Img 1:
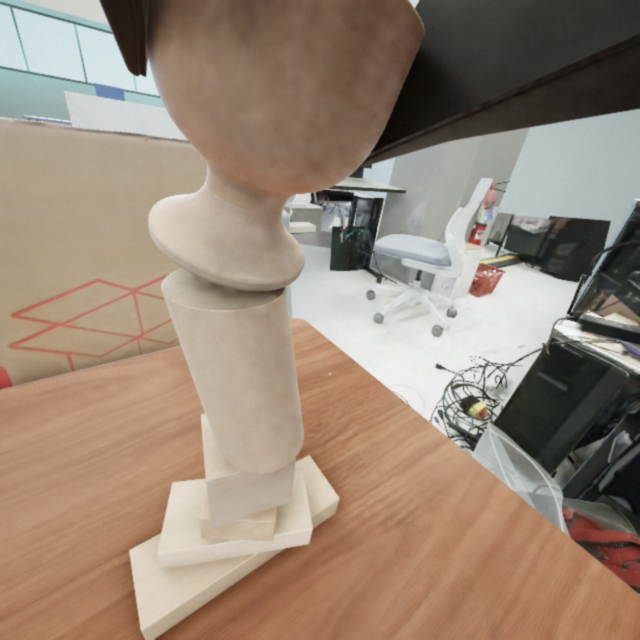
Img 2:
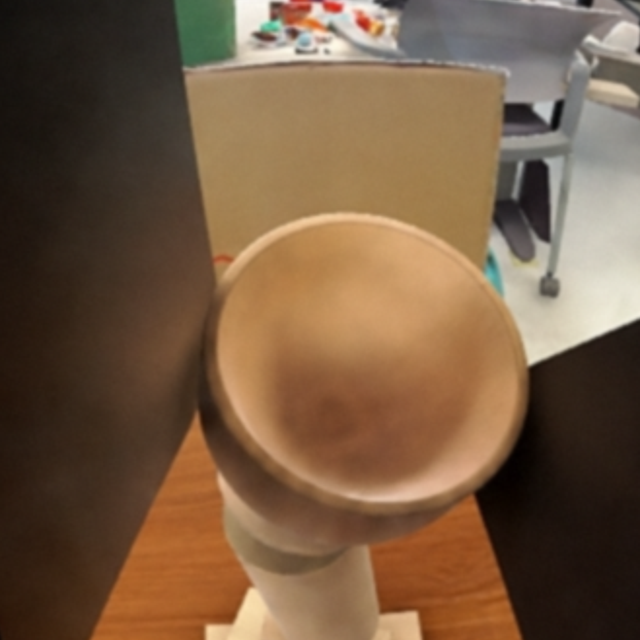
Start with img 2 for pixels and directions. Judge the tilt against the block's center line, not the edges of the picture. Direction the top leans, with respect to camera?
Toward the camera.

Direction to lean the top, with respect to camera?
Away from the camera.

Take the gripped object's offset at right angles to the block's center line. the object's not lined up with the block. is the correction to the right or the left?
to the left

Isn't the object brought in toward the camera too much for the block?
No

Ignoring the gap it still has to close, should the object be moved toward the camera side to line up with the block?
Yes

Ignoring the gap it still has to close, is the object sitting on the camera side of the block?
No

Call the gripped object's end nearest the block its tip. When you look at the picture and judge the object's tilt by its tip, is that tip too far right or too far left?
The tip is too far left.
